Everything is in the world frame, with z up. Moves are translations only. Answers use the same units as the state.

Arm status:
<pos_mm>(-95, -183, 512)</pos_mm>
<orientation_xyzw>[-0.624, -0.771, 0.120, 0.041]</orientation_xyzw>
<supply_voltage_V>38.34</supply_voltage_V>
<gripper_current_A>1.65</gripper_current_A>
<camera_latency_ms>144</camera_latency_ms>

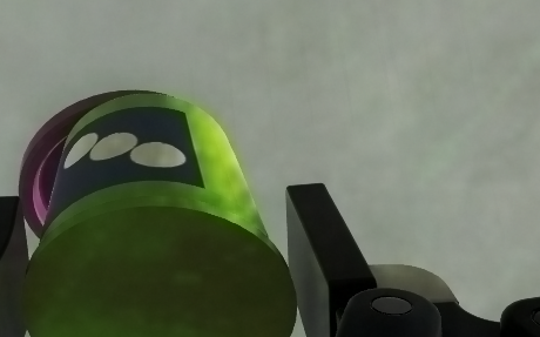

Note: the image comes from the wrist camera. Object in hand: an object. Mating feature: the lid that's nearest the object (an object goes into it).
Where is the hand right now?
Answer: (-95, -183, 512)
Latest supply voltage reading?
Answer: 38.34 V
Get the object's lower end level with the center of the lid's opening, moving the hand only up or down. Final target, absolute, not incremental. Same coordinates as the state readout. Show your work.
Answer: Now at (-95, -183, 512)
Move by (0, 0, -2)
x: -95 + 0 = -95
y: -183 + 0 = -183
z: 512 - 2 = 510
Answer: (-95, -183, 510)
